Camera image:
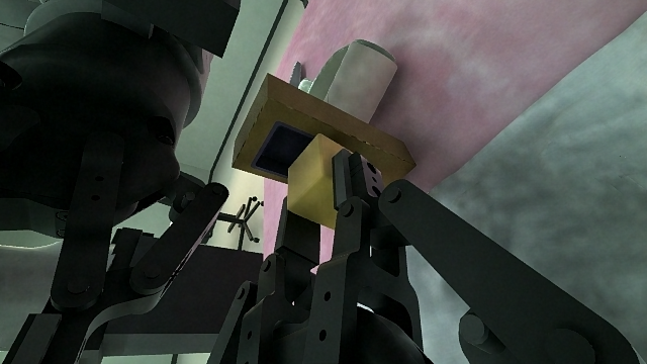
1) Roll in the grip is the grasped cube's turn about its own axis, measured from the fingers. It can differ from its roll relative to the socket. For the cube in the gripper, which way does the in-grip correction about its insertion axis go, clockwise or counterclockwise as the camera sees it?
clockwise
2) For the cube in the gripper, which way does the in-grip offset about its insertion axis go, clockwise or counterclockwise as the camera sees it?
counterclockwise
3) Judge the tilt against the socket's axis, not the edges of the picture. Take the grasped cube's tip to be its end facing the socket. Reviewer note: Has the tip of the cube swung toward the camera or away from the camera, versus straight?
The tip has swung 4° away from the camera.
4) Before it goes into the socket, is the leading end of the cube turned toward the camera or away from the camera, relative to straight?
away
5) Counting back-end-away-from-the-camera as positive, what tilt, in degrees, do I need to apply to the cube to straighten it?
4 degrees
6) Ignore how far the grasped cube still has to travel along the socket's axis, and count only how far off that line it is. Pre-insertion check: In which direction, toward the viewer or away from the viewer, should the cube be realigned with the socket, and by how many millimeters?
Toward the viewer, 4.1 mm
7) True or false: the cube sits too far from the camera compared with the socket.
True
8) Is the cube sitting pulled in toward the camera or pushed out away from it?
Pushed out away from the camera, 4.1 mm.
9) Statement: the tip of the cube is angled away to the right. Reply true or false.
true
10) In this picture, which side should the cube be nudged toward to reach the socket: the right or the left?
It should be nudged toward the left.
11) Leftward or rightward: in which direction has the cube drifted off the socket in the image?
Rightward
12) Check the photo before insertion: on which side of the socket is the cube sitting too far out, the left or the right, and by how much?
The right, 18.2 mm
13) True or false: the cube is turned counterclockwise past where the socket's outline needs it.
False
